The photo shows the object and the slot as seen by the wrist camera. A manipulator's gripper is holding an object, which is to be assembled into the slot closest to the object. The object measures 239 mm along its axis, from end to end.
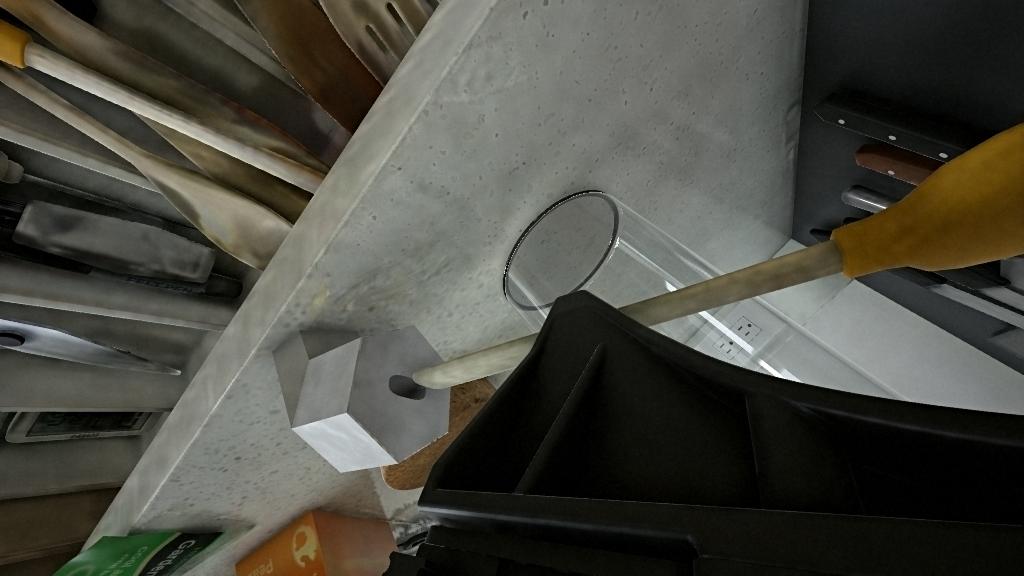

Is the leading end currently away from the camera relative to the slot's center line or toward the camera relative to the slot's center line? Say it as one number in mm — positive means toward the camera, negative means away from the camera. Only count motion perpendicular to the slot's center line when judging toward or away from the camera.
0.2
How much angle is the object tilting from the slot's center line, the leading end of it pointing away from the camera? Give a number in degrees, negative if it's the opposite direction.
1
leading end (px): [425, 381]
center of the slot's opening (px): [408, 387]
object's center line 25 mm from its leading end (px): [466, 368]
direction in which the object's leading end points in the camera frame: [-0.79, 0.33, 0.52]
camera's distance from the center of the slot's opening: 18.8 cm
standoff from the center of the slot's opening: 12.0 mm
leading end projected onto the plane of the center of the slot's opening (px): [407, 386]
